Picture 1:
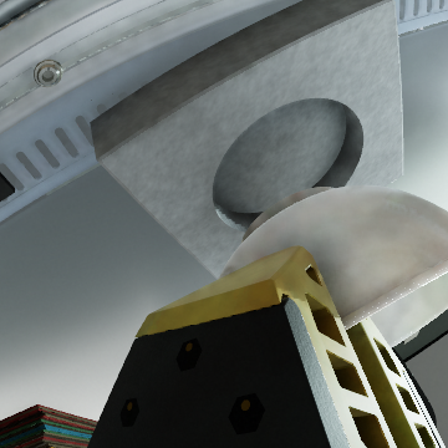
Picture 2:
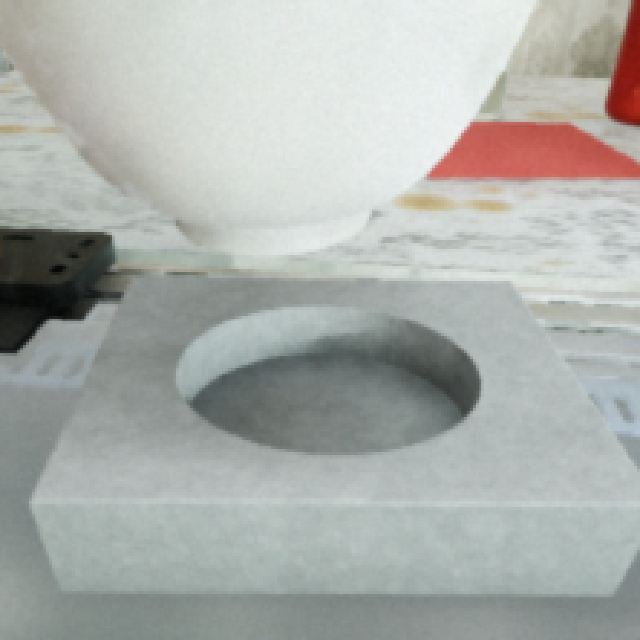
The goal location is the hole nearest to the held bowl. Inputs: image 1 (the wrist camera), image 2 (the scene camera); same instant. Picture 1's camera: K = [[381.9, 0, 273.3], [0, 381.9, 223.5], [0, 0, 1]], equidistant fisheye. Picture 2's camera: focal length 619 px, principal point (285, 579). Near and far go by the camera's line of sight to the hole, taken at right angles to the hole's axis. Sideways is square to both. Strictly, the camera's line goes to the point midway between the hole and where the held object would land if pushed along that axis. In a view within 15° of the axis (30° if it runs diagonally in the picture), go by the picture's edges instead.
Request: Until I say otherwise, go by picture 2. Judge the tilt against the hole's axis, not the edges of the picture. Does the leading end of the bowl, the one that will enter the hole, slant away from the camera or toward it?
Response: away

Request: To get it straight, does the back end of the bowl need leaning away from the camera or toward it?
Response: Away from the camera

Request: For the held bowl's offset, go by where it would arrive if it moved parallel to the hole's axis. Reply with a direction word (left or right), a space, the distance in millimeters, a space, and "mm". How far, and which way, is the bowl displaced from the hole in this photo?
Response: left 16 mm

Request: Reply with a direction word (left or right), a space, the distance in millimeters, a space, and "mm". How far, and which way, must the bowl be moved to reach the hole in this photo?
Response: right 16 mm

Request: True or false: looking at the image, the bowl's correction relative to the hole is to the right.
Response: True

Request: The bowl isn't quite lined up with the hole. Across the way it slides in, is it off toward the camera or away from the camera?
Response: away

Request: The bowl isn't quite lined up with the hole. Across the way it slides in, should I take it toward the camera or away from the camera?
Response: toward

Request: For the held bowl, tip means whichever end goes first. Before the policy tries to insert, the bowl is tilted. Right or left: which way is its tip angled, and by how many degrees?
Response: Right, 2.5 degrees

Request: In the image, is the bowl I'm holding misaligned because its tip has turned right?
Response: Yes

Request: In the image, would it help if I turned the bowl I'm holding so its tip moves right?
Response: No
